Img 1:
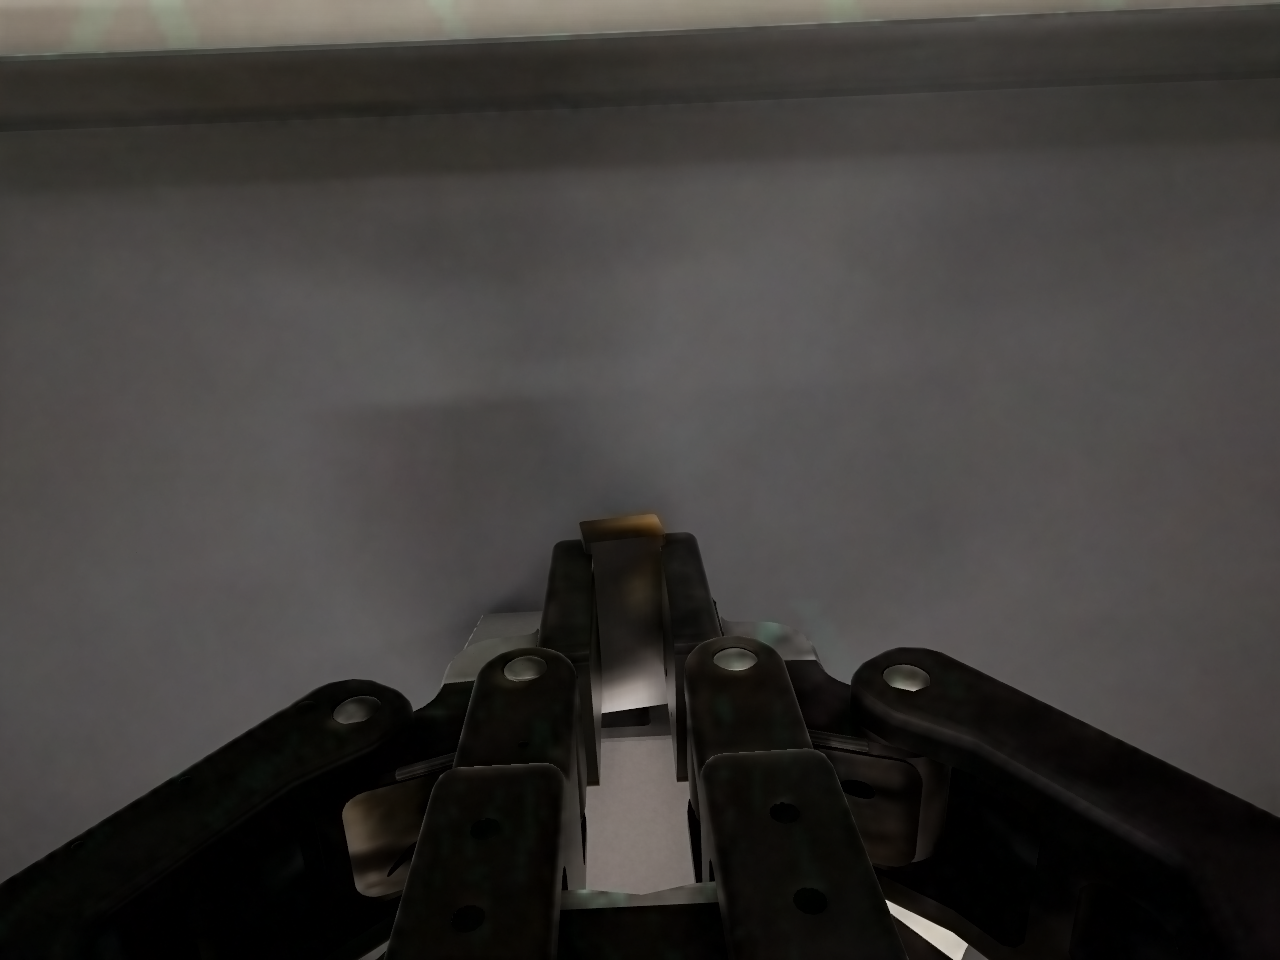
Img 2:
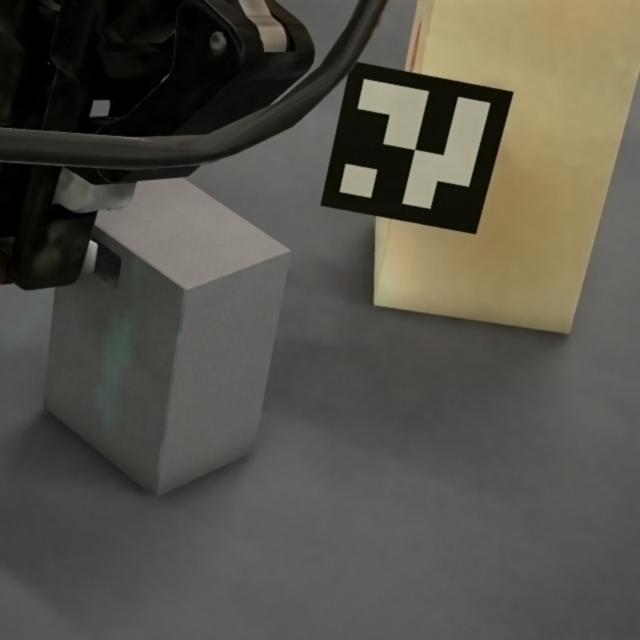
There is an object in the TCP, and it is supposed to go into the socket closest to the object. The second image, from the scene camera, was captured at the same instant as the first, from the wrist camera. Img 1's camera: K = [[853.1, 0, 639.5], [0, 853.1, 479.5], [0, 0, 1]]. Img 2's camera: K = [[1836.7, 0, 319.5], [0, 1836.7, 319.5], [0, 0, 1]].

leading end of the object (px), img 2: (80, 251)
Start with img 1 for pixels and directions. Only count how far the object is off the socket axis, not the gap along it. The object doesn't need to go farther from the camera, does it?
Yes, it does.
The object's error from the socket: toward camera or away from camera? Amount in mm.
Toward camera, 2.8 mm.
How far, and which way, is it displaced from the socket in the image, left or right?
4.1 mm right
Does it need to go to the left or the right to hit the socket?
left
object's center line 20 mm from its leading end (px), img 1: (625, 592)
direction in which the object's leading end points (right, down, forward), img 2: [0.66, -0.12, 0.74]
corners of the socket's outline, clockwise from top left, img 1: (567, 703), (649, 699), (651, 725), (562, 730)
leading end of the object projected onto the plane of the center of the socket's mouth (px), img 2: (93, 246)
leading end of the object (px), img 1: (630, 694)
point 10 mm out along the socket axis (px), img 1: (604, 661)
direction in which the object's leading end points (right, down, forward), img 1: [0.04, 0.94, 0.35]
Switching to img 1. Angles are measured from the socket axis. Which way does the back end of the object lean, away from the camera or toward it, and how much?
Toward the camera, 11 degrees.
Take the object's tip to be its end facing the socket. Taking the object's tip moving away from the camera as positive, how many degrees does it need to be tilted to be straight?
-11°
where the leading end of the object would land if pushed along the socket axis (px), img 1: (631, 719)
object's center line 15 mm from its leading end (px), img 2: (39, 256)
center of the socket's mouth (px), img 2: (102, 261)
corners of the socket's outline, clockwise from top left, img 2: (86, 232), (121, 257), (117, 291), (83, 265)
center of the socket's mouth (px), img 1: (607, 714)
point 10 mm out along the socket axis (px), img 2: (74, 271)
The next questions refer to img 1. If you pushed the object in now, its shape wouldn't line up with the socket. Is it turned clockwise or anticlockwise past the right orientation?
It's turned anticlockwise past it.
